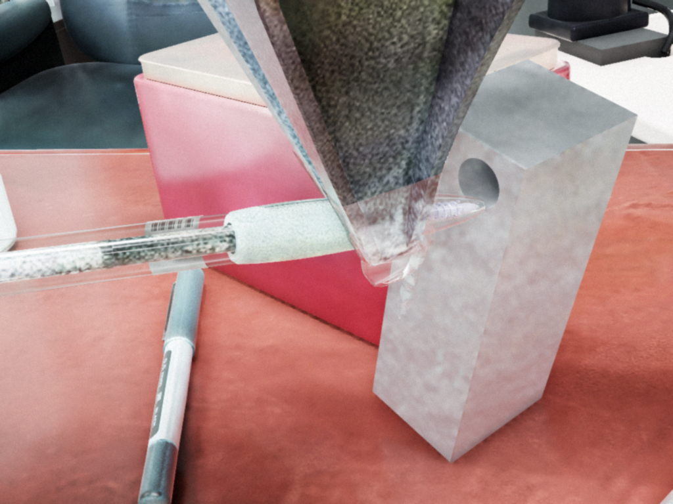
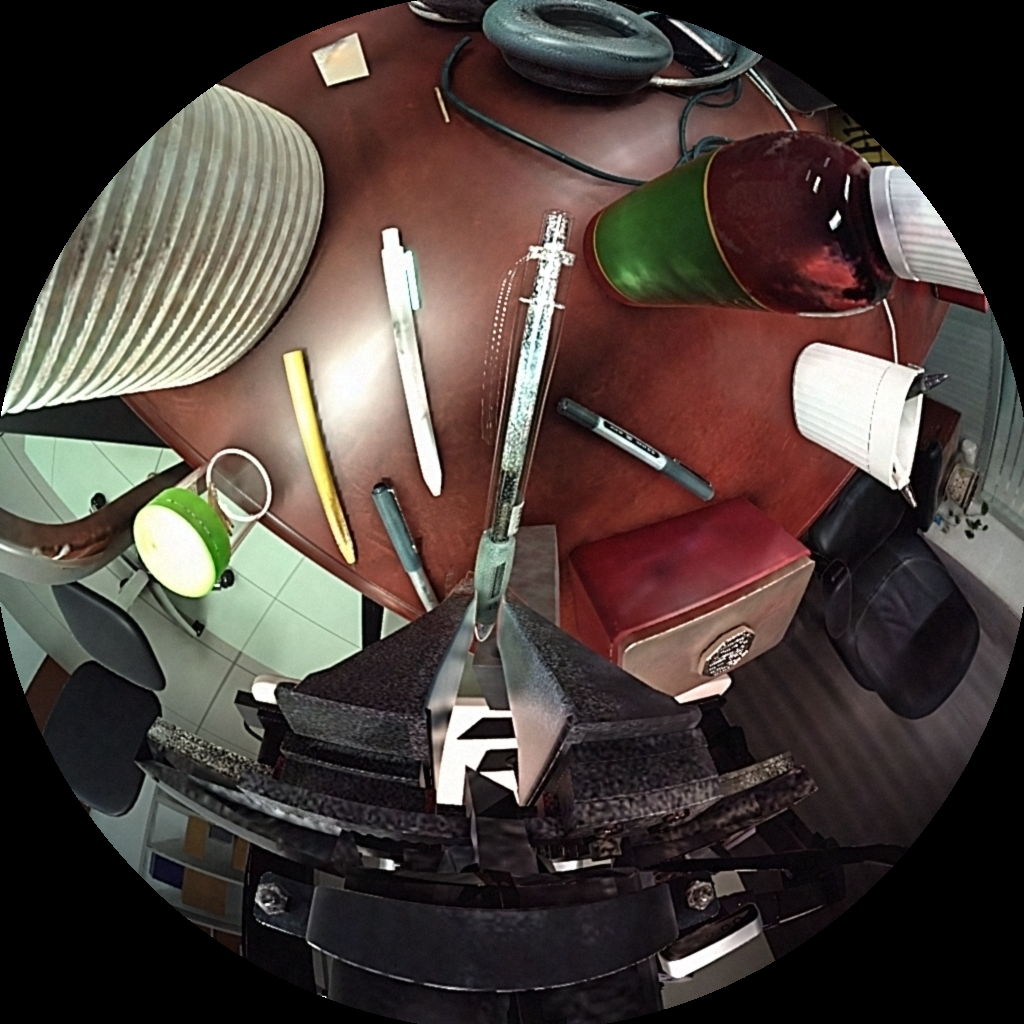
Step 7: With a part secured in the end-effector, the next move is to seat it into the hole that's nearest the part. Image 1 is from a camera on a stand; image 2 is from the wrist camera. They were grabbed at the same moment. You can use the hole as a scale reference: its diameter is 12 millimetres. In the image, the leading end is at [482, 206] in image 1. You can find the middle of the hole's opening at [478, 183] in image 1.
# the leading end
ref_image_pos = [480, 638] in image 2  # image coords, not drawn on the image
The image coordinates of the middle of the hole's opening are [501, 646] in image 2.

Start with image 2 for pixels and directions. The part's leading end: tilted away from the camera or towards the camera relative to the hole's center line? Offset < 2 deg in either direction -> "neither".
away

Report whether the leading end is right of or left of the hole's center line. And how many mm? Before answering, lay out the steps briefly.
Leading end at [480, 638], hole at [501, 646]
Gap along the axis ≈ 6.9 mm
Pushed straight in, it lands at [484, 648]
Its miss has a component of 17.0 px left
Scale that way ≈ 2.39 px/mm
Offset = 17.0 / 2.39 = 7.1 mm
So: 7.1 mm left

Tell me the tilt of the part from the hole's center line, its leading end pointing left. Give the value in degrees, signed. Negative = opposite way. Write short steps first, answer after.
Leading end at [480, 638]
50 mm back along its center line: [496, 551]
If it were straight, that would be at [451, 539]
The difference has a component of 39.4 px right
At about 3.21 px/mm, that's 39.4 / 3.21 = 12.3 mm
Its back end leans asin(12.3 / 50) = 14° that way, so its leading end points left
So: 14
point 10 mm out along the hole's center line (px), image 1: [447, 198]
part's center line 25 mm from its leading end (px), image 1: [378, 219]
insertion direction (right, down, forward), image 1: [0.76, -0.37, 0.54]
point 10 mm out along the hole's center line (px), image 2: [497, 631]
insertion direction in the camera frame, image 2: [0.13, 0.85, 0.51]
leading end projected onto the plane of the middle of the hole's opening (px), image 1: [503, 195]

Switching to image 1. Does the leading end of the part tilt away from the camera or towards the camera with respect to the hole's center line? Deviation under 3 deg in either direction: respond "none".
towards
